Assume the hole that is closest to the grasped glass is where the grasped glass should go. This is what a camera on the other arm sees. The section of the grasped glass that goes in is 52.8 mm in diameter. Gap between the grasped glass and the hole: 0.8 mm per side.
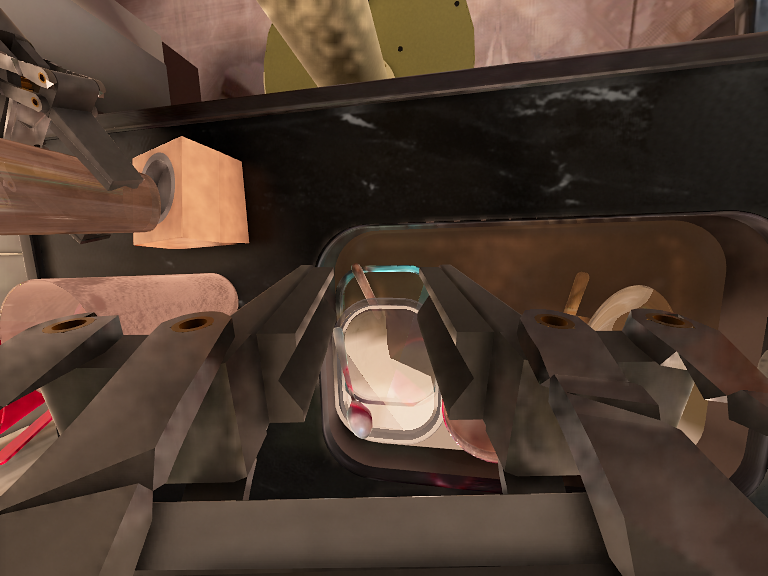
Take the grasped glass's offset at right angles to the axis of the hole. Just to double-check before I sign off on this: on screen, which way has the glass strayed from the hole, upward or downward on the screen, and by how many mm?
Downward, 15 mm

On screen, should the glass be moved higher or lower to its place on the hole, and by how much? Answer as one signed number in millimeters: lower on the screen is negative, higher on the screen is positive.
+15 mm

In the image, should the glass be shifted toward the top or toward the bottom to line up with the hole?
Toward the top

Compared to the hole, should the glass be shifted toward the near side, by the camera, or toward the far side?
Toward the far side, 10 mm.

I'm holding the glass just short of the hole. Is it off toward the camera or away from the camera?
It's off toward the camera.

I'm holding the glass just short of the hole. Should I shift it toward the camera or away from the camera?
I should shift it away from the camera.

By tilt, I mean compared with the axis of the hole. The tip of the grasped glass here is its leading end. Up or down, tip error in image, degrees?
Up 6.1°

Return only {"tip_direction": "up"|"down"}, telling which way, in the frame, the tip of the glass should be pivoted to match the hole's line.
{"tip_direction": "down"}

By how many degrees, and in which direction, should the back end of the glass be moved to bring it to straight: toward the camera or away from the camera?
4.1°, away from the camera

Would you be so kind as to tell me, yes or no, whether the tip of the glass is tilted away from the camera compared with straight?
Yes

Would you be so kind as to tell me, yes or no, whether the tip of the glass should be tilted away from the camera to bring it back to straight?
No
